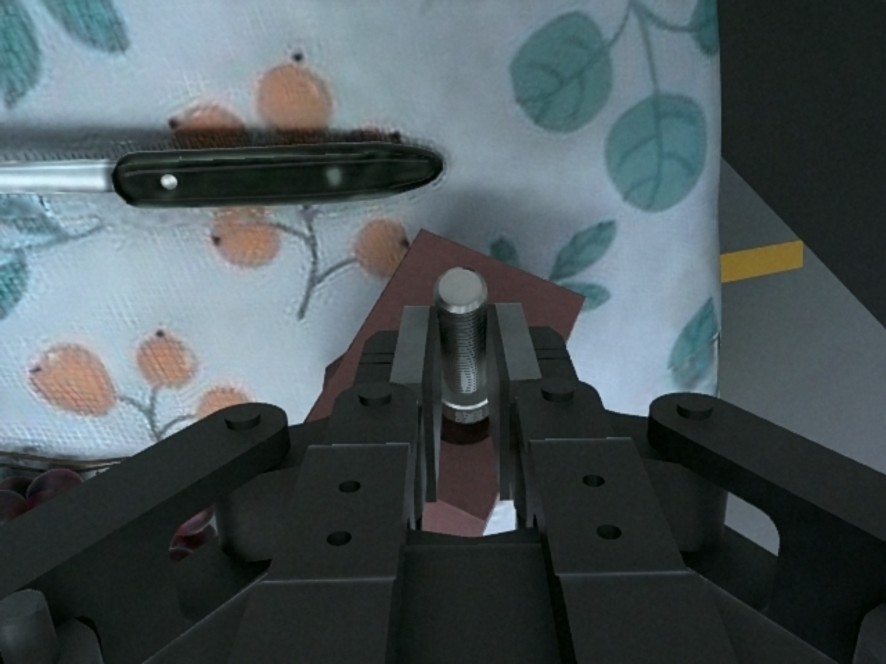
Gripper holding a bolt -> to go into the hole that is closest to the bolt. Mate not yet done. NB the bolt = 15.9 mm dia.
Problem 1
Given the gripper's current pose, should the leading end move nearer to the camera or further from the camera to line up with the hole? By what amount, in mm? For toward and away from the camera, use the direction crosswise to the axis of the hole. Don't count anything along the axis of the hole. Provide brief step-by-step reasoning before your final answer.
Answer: Leading end at [466, 392], hole at [461, 405]
Gap along the axis ≈ 7.8 mm
Pushed straight in, it lands at [463, 406]
Its miss has a component of 0.6 px nearer to the camera
Scale that way ≈ 3.75 px/mm
Offset = 0.6 / 3.75 = 0.2 mm
So: further, 0.2 mm
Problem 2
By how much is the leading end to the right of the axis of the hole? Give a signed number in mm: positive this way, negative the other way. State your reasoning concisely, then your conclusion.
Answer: Leading end at [466, 392], hole at [461, 405]
Gap along the axis ≈ 7.8 mm
Pushed straight in, it lands at [463, 406]
Its miss has a component of 2.3 px to the right
Scale that way ≈ 4.14 px/mm
Offset = 2.3 / 4.14 = 0.6 mm
So: 0.6
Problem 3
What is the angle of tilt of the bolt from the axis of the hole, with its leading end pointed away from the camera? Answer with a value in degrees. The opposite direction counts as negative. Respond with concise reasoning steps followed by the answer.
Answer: Leading end at [466, 392]
30 mm back along its center line: [463, 335]
If it were straight, that would be at [480, 327]
The difference has a component of 10.5 px nearer to the camera
At about 4.29 px/mm, that's 10.5 / 4.29 = 2.4 mm
Its tail end leans asin(2.4 / 30) = 5° that way, so its leading end points further from the camera
So: 5
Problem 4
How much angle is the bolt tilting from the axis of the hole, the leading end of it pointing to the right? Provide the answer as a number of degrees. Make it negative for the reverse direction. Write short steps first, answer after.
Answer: Leading end at [466, 392]
30 mm back along its center line: [463, 335]
If it were straight, that would be at [480, 327]
The difference has a component of 14.9 px to the left
At about 4.98 px/mm, that's 14.9 / 4.98 = 3.0 mm
Its tail end leans asin(3.0 / 30) = 6° that way, so its leading end points to the right
So: 6
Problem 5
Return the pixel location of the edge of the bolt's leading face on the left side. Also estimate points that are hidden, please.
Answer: [432, 386]
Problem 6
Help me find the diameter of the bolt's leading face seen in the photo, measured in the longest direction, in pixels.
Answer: 68 px
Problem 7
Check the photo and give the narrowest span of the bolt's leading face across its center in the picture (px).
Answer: 63 px
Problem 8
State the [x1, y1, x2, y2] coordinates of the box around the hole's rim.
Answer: [418, 366, 504, 445]
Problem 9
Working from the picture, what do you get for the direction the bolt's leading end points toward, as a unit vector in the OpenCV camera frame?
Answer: [0.05, 0.44, 0.89]
